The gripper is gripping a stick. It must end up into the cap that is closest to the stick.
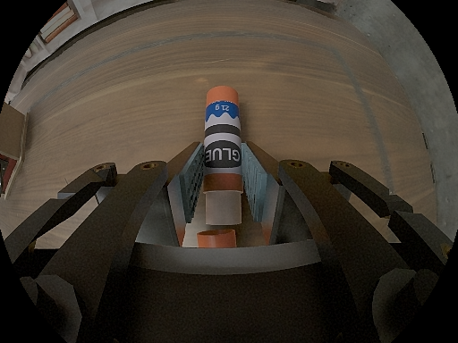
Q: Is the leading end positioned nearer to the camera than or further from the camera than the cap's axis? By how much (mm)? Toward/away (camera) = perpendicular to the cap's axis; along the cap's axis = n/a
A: Can't tell exactly from this view: somewhere between 8.0 mm nearer and 12.0 mm further. I'd look again from closer, or from another side.

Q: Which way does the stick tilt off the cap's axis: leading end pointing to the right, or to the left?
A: Left

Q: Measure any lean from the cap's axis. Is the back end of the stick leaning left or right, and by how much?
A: Right, 5°

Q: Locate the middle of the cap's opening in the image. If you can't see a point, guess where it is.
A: (215, 232)

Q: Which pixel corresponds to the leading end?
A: (223, 223)

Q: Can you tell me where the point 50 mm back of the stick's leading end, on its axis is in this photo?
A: (222, 150)

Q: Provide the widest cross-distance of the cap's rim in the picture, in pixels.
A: 34 px

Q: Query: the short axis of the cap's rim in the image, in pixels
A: 5 px

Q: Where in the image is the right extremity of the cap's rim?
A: (233, 230)

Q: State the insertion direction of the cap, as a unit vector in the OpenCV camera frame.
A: [0.10, 0.97, -0.22]

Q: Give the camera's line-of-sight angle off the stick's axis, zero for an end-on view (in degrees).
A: 85 deg

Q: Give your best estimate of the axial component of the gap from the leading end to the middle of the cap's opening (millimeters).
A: 6.0 mm
